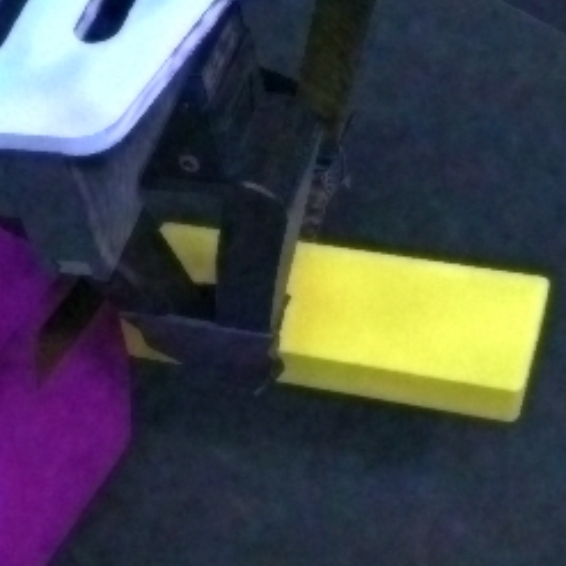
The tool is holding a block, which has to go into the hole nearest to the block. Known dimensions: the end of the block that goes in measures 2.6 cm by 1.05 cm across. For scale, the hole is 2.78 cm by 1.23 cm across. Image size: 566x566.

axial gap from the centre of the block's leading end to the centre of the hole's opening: 4.1 mm
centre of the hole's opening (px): (74, 313)
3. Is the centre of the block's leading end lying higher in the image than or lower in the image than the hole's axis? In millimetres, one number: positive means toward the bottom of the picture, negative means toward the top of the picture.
-8.2
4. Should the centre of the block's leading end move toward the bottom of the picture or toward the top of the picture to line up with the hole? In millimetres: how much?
8.2 mm down
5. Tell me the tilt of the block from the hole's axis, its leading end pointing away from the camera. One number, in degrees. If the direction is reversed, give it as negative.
1
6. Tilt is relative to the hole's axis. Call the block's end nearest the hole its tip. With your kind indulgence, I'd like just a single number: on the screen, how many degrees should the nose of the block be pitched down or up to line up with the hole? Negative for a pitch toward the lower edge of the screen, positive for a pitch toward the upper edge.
+7°
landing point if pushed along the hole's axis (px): (123, 281)
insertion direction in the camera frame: [-0.92, -0.28, 0.27]
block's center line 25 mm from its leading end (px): (266, 307)
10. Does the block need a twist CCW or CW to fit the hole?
It needs a 12° twist CW.
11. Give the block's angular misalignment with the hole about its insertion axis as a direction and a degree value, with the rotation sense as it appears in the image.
anticlockwise 12 deg
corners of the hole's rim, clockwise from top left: (107, 243), (109, 294), (41, 384), (37, 333)
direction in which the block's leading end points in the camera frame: [-0.94, -0.17, 0.29]
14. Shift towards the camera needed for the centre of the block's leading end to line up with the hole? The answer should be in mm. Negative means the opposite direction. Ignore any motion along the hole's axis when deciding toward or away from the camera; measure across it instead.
19.7
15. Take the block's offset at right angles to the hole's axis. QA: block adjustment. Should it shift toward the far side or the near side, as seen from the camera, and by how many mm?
Near side, 19.7 mm
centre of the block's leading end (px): (142, 287)
